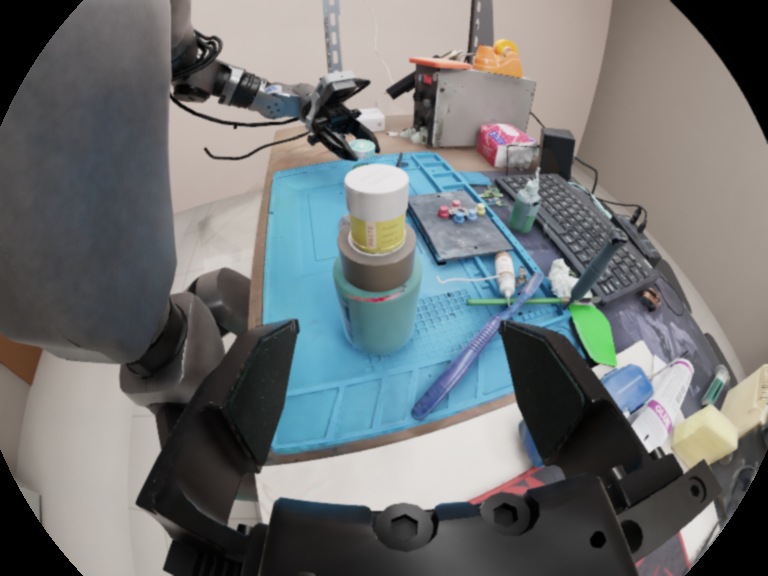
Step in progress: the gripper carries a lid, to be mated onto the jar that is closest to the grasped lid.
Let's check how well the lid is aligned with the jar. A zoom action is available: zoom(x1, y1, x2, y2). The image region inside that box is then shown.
zoom(330, 130, 430, 230)
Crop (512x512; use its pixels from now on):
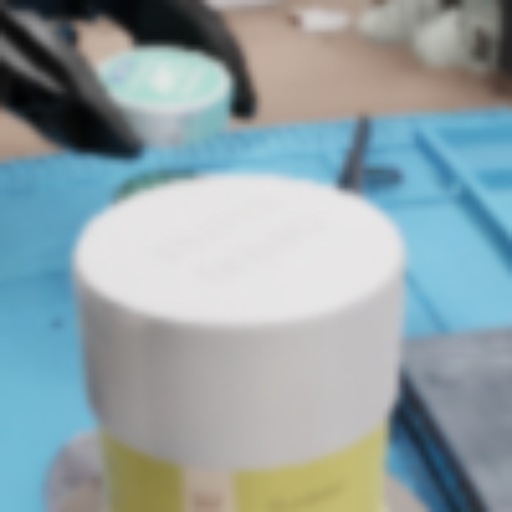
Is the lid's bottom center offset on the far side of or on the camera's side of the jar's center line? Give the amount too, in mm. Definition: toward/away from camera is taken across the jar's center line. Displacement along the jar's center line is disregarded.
Unclear from this view: somewhere between 0.0 mm and 15.0 mm to the far side. I'd look again from closer, or from another side.
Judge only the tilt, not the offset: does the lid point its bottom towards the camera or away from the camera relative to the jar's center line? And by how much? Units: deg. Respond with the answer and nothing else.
7° away
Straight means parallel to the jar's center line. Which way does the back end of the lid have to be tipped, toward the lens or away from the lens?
Away from the lens
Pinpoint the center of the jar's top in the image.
(169, 193)
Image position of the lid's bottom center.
(160, 114)
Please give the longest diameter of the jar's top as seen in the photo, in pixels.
114
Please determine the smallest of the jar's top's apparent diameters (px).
48
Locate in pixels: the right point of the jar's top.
(227, 190)
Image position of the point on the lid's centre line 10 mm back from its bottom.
(161, 83)
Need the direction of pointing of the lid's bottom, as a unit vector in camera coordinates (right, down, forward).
[-0.09, 0.56, 0.82]
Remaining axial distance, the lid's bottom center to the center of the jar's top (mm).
24.1 mm
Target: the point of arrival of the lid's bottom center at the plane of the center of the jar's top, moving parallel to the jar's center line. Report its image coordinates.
(164, 191)
